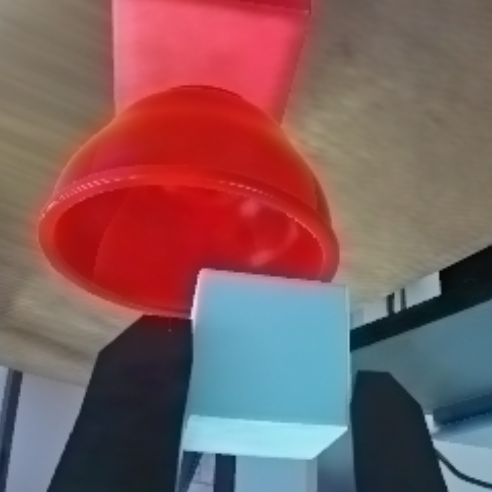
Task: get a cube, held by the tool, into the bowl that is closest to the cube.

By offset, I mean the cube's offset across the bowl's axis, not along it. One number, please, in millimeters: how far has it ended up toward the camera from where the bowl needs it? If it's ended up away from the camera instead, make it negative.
-9.5 mm

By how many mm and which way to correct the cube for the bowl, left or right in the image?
12.6 mm left

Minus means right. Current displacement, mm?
-12.6 mm
